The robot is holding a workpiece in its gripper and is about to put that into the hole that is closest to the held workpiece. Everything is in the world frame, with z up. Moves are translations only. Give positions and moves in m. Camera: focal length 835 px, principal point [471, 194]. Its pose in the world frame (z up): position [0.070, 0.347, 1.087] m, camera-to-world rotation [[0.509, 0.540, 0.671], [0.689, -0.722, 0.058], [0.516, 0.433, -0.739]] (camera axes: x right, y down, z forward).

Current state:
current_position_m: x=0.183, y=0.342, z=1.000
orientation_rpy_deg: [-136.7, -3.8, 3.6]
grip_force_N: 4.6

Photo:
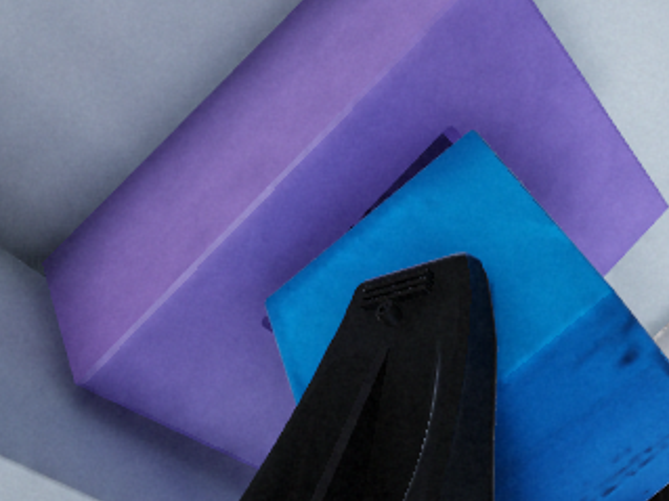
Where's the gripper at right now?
x=0.183, y=0.342, z=1.000
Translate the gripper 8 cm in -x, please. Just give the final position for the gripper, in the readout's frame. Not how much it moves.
x=0.103, y=0.342, z=1.000
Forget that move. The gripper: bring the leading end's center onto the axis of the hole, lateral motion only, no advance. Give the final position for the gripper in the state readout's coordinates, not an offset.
x=0.189, y=0.340, z=1.000
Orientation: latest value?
[-136.7, -3.8, 3.6]
